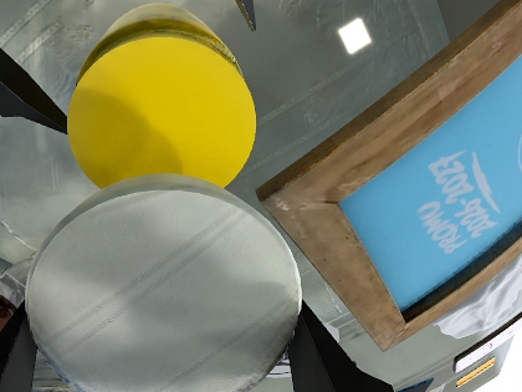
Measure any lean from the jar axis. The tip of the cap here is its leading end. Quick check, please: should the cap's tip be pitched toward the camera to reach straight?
Yes
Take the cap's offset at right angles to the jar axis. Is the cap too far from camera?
Yes
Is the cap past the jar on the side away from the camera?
Yes
